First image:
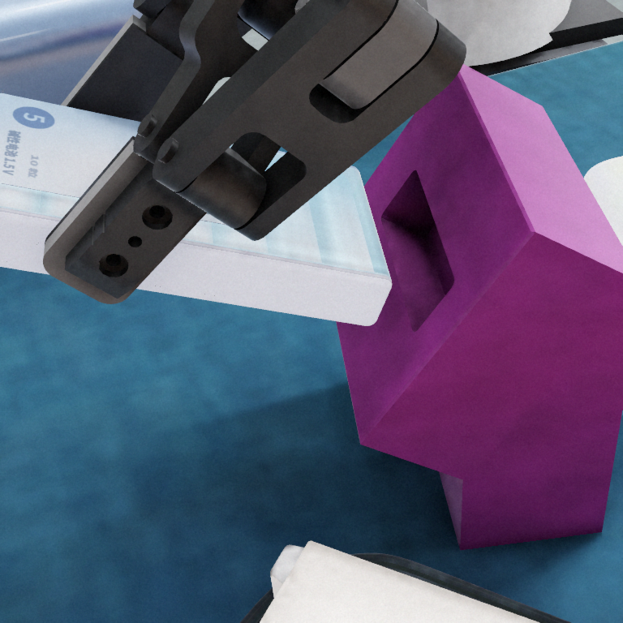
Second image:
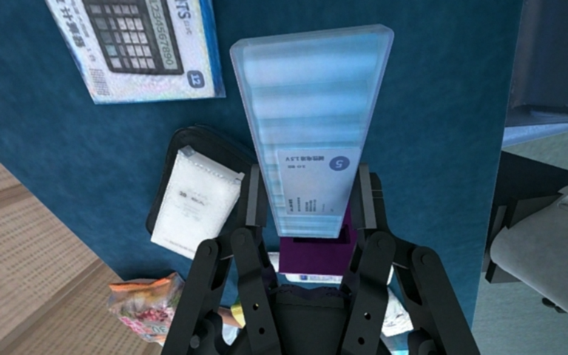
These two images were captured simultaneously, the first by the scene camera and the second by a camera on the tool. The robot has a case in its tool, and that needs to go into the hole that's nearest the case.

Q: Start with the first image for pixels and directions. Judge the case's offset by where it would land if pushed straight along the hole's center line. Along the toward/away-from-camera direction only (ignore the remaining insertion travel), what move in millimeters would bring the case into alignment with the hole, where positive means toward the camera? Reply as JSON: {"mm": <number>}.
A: {"mm": -13.3}
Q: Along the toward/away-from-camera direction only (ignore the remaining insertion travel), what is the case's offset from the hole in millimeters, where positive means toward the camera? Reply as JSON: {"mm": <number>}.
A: {"mm": 13.3}
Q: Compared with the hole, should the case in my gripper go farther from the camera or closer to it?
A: It should go farther from the camera.
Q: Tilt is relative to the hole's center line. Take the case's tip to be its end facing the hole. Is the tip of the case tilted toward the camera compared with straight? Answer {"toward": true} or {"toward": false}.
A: {"toward": true}
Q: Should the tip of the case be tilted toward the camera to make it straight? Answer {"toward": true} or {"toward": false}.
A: {"toward": false}
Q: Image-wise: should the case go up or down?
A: Up
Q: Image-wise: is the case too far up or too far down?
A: Too far down
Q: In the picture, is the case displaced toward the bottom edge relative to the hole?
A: Yes
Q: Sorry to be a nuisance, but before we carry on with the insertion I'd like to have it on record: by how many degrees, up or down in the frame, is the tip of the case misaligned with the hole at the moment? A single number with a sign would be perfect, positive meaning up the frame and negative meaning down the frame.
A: +11.7°
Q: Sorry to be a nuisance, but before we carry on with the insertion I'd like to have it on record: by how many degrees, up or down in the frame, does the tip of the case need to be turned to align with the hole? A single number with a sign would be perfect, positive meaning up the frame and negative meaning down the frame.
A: -11.7°
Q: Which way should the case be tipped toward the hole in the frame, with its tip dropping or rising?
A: dropping
